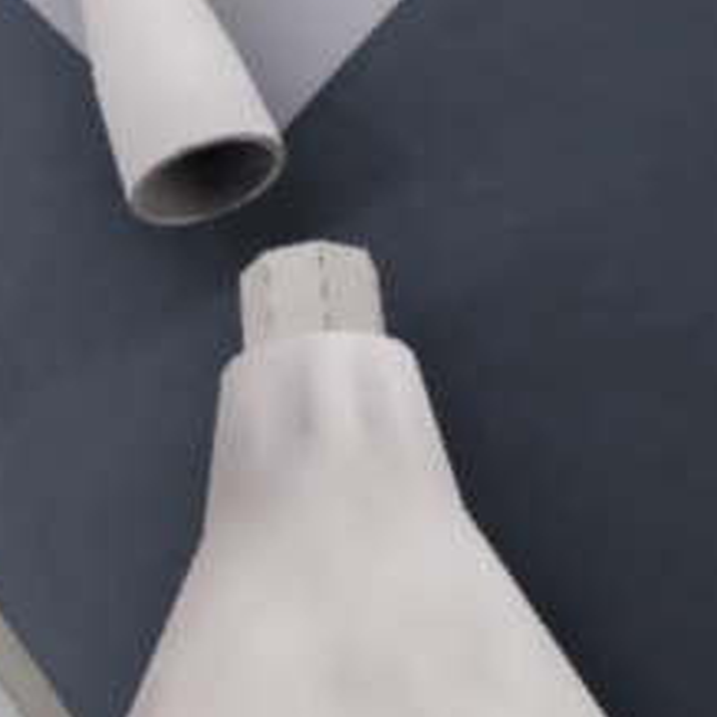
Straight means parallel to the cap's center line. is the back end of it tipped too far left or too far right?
left
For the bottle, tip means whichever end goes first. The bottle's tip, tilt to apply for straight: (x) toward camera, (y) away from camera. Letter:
x
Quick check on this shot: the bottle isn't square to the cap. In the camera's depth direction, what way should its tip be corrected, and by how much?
Toward the camera, 7°
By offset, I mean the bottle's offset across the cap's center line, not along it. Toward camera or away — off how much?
3.8 mm toward the camera.
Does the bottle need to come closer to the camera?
No.
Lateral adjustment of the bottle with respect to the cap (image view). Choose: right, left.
Left
